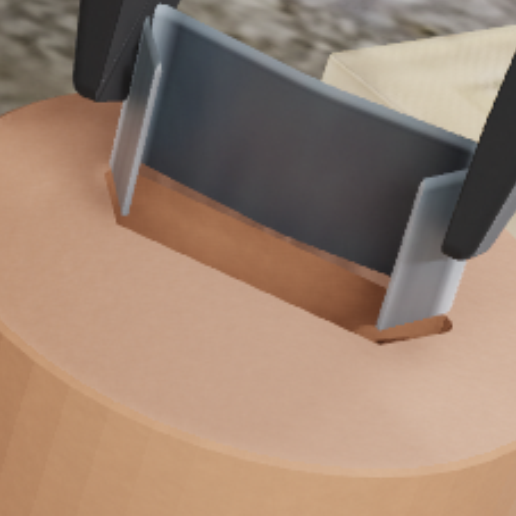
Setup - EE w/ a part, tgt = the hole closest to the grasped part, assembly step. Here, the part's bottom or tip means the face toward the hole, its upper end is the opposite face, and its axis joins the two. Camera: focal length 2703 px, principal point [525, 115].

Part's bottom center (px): [268, 247]
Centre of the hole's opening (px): [266, 262]
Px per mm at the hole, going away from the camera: 4.2
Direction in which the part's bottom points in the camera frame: [-0.26, 0.77, 0.58]
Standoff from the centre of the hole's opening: 3 mm
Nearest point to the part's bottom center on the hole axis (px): [273, 241]
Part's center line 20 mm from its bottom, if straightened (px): [314, 110]
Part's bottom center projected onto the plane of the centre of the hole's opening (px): [261, 268]

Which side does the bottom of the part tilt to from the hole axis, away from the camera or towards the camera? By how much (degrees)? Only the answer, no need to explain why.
Away, 8.9°

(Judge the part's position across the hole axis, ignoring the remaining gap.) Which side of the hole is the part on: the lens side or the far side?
the lens side

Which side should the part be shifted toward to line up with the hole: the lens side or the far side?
the far side

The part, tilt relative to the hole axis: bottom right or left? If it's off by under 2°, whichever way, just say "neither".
Right
